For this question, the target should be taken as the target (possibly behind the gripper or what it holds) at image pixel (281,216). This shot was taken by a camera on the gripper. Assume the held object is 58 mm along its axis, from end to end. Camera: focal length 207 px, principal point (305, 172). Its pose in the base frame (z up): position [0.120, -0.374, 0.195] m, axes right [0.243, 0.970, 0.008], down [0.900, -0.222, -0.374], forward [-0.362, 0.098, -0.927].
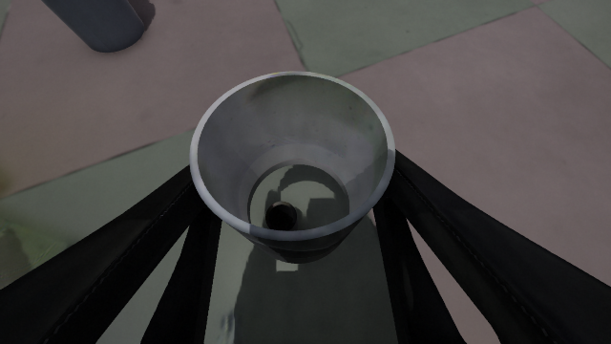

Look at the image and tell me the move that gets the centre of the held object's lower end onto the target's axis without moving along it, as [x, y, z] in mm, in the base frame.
[0.0, -10.8, 0.0]
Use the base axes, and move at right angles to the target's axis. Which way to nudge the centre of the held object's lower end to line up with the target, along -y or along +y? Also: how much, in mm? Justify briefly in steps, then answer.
Move right ≈ -10.5 mm, along [0.24, 0.97, 0.00]
Move toward the bottom of the picture ≈ 2.6 mm, along [0.97, -0.24, 0.00]
y: -10.5 × 0.97 + 2.6 × -0.24 = -10.8 mm
Final answer: 10.8 mm -y
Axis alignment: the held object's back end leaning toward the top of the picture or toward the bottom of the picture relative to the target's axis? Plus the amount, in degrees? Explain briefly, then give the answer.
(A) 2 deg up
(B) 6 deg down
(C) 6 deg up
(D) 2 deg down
Leading end at (298, 206)
50 mm back along its center line: (294, 152)
If it were straight, that would be at (295, 168)
The difference has a component of 16.4 px toward the top of the picture
At about 3.06 px/mm, that's 16.4 / 3.06 = 5.4 mm
Its back end leans asin(5.4 / 50) = 6° that way, so its leading end points toward the bottom of the picture
Final answer: C
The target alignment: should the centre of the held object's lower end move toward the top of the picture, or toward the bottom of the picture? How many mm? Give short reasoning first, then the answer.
Leading end at (298, 206), target at (281, 216)
Gap along the axis ≈ 13.6 mm
Pushed straight on, it lands at (299, 211)
Its miss has a component of 4.6 px toward the top of the picture
Scale that way ≈ 1.75 px/mm
Offset = 4.6 / 1.75 = 2.6 mm
Final answer: 2.6 mm down
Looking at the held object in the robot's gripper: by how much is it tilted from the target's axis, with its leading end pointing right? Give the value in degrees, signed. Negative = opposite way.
0
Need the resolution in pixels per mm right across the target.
1.8
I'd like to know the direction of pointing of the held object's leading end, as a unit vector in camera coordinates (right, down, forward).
[0.00, 0.47, 0.88]
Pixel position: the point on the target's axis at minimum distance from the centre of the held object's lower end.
(278, 211)
